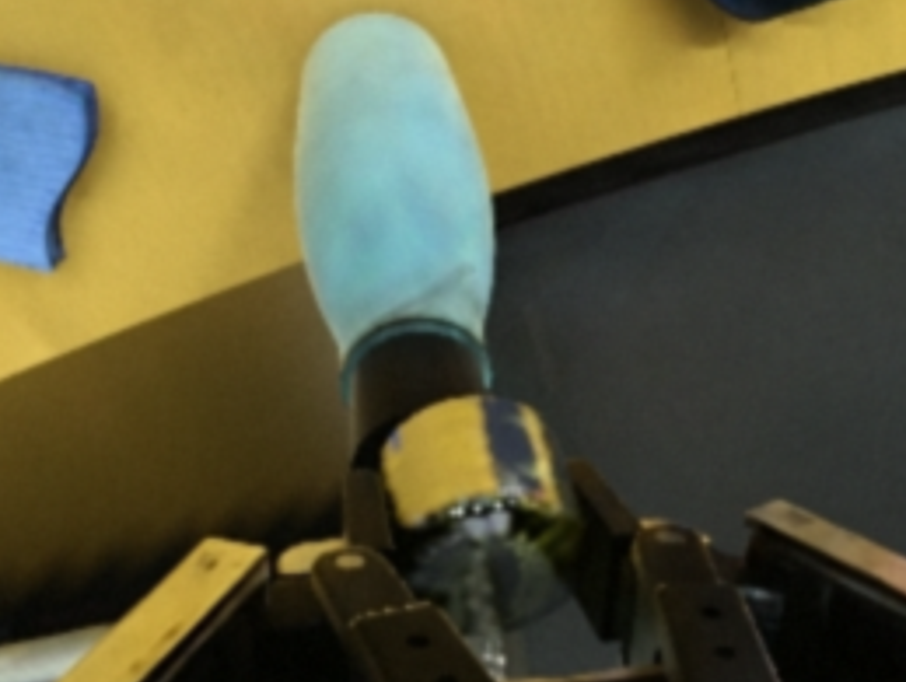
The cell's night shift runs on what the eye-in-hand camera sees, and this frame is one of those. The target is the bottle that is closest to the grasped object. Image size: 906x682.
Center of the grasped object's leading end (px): (469, 470)
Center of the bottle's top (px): (425, 467)
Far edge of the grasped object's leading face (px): (476, 533)
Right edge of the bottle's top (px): (500, 456)
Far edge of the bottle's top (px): (433, 515)
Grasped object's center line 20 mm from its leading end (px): (482, 539)
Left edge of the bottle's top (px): (351, 477)
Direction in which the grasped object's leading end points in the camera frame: [0.00, -0.60, 0.80]
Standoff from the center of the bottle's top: 10.0 mm
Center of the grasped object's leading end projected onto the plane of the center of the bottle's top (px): (463, 437)
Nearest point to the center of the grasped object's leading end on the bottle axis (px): (429, 500)

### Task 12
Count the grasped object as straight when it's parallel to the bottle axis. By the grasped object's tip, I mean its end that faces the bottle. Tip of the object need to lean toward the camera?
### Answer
Yes

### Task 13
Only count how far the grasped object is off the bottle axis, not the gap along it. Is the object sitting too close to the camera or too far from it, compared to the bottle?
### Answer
Too close

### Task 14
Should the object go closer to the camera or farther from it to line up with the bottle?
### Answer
Farther

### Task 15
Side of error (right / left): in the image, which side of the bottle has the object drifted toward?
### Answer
Right

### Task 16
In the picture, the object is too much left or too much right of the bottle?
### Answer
Too much right
